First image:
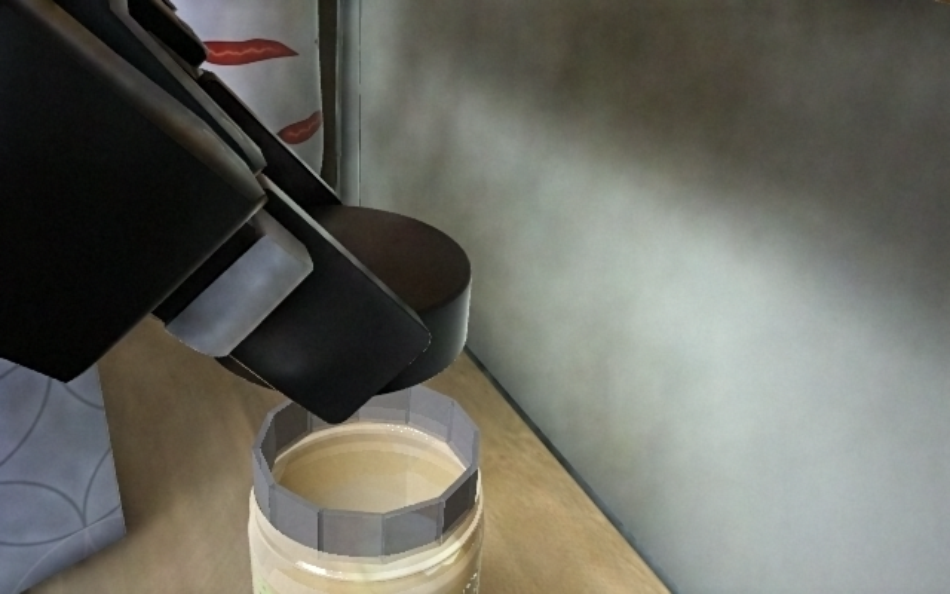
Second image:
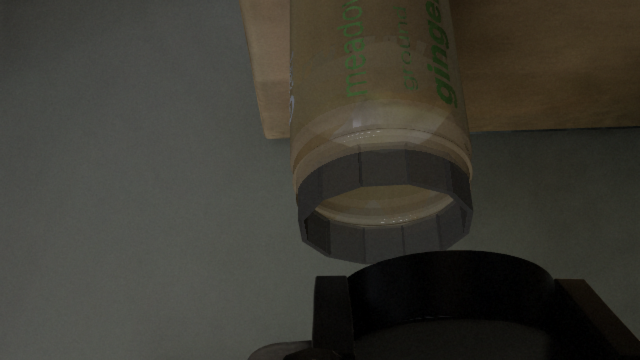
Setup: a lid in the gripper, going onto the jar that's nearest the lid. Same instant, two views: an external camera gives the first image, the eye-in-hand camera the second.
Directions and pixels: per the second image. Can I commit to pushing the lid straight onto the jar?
No. Shift the lid 12 mm to the left and 1 mm further from the camera. Then push it straight on.
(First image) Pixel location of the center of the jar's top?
(369, 438)
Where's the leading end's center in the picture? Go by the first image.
(337, 322)
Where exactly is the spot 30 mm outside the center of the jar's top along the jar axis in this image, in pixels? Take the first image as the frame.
(372, 298)
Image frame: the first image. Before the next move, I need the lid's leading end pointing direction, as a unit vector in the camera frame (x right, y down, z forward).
[-0.11, 0.88, 0.47]
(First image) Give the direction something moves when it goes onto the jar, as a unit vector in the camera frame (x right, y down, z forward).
[-0.08, 0.88, 0.46]
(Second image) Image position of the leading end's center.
(443, 295)
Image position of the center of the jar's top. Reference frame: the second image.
(385, 226)
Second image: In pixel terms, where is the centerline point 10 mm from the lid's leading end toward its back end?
(446, 337)
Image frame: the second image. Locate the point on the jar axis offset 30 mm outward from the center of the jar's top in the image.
(393, 345)
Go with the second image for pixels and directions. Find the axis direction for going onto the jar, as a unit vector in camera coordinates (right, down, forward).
[-0.02, -0.85, 0.53]
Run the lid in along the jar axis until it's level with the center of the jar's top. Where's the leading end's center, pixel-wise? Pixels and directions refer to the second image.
(435, 220)
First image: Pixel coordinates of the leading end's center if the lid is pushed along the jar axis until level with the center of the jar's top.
(337, 406)
